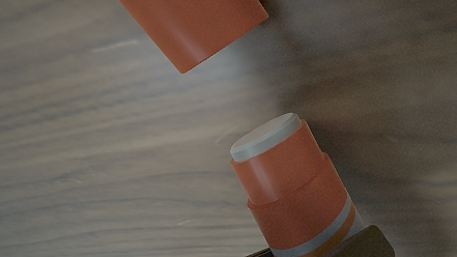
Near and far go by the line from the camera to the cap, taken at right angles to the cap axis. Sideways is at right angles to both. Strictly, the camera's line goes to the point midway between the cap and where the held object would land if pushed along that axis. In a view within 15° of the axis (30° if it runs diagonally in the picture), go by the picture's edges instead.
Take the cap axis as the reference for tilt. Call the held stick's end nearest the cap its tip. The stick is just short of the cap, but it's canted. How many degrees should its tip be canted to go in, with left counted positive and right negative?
+10.2°
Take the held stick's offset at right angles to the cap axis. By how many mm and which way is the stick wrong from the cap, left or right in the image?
6 mm left
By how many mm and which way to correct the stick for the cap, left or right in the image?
6 mm right
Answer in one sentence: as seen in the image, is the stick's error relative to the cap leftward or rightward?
Its error is leftward.
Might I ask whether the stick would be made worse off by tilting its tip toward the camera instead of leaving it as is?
No
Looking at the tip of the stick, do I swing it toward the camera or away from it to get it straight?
Toward
